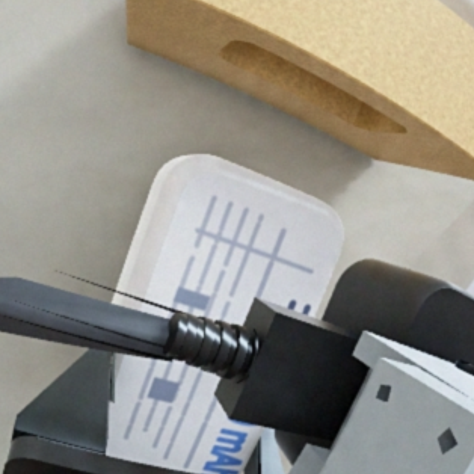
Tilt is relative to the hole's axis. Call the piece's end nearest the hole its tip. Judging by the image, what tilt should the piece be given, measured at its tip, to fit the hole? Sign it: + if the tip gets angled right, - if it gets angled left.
3°
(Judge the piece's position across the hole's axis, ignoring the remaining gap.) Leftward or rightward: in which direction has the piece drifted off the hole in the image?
Leftward
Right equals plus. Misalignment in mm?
-4 mm
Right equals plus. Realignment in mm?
4 mm
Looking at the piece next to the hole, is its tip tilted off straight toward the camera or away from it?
Its tip is tilted off away from the camera.
